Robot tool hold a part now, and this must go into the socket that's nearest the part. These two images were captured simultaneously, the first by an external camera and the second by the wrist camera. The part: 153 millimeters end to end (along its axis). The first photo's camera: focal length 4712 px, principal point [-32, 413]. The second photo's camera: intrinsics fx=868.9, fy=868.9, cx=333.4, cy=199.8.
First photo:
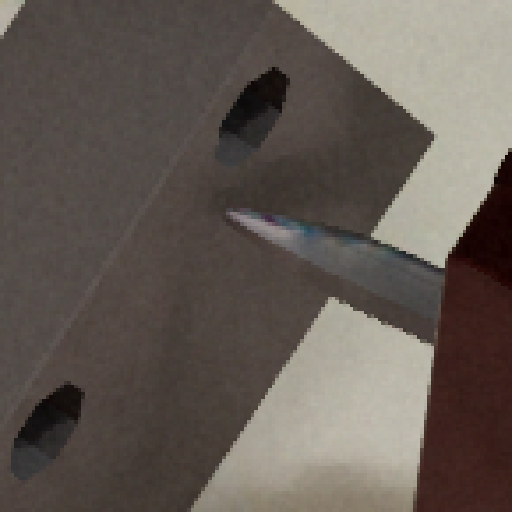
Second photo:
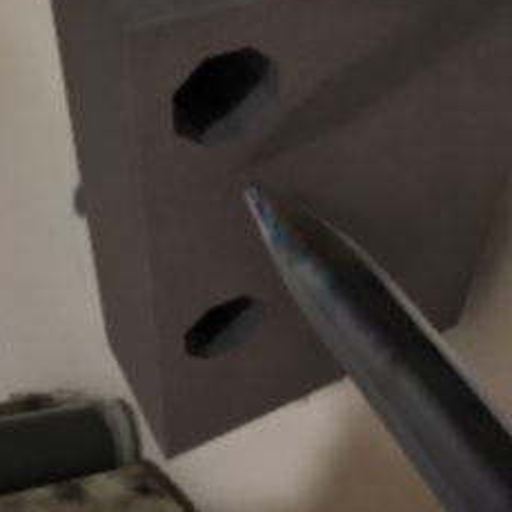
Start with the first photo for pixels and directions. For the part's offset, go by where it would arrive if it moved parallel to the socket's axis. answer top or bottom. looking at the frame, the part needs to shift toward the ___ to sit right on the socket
top
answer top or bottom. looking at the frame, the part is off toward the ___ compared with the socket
bottom
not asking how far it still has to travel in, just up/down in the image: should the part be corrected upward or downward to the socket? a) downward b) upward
b
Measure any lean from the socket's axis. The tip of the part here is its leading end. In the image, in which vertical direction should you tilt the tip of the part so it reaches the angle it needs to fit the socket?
Up
